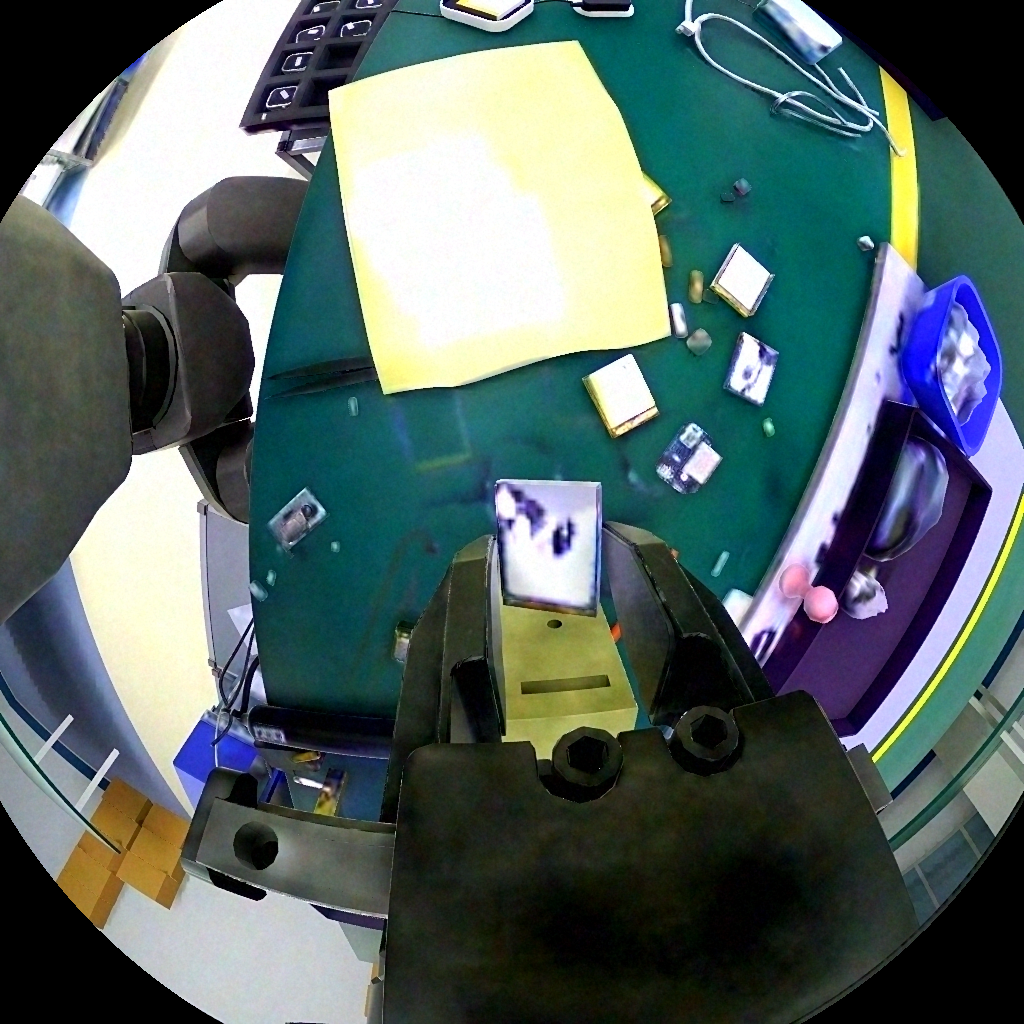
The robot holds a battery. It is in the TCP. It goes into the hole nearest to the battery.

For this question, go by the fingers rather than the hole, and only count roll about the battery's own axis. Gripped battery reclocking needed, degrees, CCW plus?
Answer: +24°

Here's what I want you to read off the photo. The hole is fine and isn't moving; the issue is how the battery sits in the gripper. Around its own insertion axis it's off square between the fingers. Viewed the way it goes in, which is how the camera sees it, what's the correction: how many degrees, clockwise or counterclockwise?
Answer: 24 degrees counterclockwise

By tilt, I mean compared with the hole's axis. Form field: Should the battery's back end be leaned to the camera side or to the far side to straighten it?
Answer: The back end should be leaned 6° to the camera side.

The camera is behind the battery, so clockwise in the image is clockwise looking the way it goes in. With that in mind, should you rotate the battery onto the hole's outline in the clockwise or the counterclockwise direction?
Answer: Rotate it in the counterclockwise direction.

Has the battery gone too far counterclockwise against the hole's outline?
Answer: No

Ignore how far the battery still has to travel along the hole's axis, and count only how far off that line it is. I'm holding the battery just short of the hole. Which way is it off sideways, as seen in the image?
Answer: Left.

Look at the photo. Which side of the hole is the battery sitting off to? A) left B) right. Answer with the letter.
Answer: A

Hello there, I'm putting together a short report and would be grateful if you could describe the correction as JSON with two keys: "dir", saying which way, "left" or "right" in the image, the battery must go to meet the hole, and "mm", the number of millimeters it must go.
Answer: {"dir": "right", "mm": 5}
